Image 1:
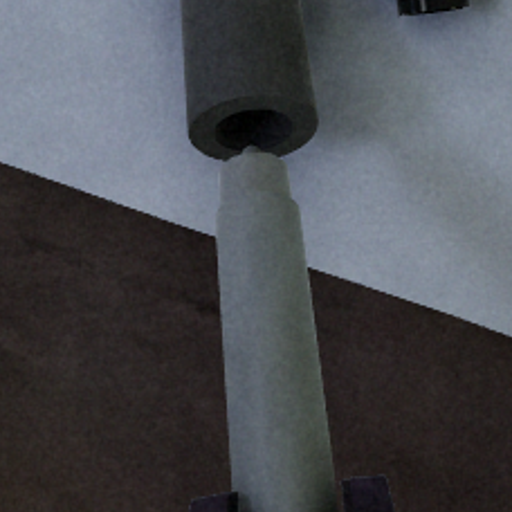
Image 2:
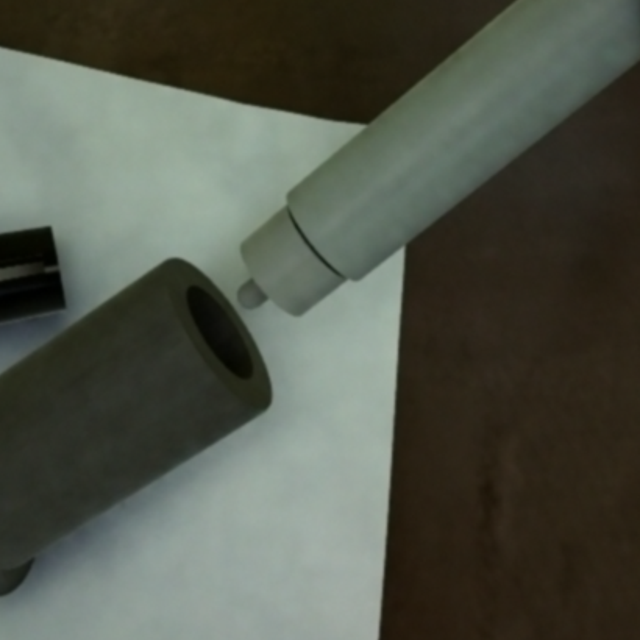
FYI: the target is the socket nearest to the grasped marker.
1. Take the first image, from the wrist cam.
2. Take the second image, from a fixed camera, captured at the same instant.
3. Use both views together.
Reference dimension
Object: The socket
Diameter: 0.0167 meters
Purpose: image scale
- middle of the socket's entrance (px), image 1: (253, 130)
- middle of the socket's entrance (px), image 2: (220, 331)
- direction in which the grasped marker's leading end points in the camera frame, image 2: [-0.74, 0.60, 0.31]
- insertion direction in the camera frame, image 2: [-0.81, 0.55, 0.21]
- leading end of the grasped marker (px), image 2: (240, 303)
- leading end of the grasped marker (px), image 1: (251, 147)
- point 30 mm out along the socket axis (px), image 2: (387, 222)
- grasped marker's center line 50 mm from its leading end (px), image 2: (521, 77)
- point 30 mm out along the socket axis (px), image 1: (268, 267)
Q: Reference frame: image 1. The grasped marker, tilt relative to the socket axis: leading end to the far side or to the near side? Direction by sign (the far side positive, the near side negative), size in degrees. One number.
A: 8
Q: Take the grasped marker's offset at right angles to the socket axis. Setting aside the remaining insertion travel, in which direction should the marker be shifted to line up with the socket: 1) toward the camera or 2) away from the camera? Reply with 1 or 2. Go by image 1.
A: 2
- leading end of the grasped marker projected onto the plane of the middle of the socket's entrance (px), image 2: (208, 325)
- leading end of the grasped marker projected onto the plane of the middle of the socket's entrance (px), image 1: (248, 122)
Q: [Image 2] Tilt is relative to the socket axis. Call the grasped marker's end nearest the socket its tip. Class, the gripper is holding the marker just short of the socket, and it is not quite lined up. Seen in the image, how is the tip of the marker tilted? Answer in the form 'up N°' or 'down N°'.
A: down 5°
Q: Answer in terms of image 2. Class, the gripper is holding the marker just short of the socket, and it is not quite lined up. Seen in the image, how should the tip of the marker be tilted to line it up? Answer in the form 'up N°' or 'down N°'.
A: up 5°
